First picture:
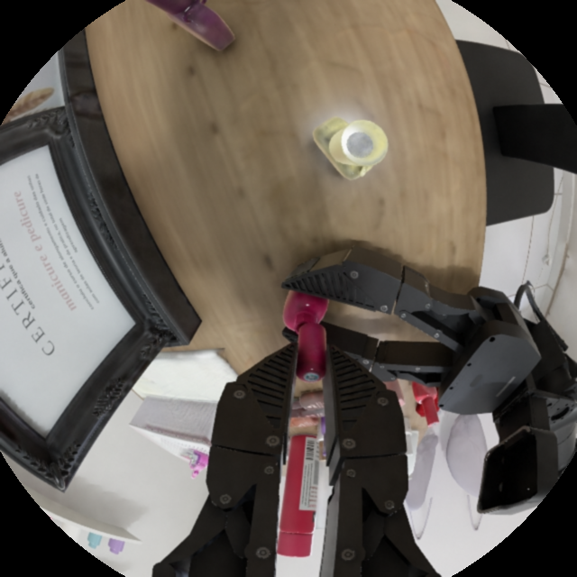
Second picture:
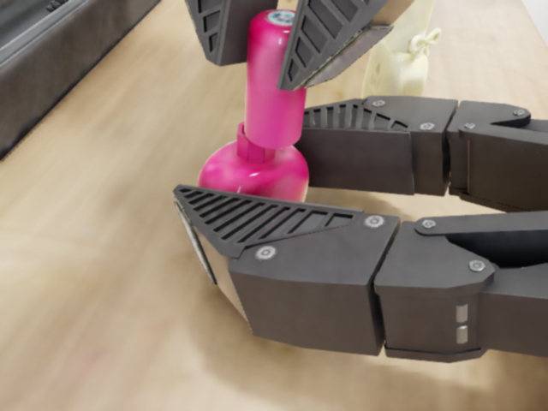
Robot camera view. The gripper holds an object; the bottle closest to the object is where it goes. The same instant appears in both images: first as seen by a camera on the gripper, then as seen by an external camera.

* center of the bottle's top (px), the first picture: (303, 328)
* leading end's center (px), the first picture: (312, 331)
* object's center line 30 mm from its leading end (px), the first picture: (310, 368)
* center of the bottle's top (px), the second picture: (257, 130)
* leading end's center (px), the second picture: (272, 132)
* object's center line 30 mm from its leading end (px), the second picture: (280, 41)
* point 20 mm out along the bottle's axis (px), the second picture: (260, 73)
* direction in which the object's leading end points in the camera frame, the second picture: [-0.07, 0.70, 0.71]
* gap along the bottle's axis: 1.6 mm
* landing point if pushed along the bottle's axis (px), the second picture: (272, 136)
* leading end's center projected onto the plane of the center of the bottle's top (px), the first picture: (312, 330)

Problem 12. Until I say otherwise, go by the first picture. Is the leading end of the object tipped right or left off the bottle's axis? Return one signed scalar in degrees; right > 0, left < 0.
-1

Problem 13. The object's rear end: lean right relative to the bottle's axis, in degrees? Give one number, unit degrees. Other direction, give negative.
1

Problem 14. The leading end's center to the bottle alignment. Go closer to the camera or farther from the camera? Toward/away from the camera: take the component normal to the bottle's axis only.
closer

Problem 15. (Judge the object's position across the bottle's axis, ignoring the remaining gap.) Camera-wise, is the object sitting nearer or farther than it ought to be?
farther

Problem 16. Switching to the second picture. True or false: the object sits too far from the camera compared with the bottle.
False

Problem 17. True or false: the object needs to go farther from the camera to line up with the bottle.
True
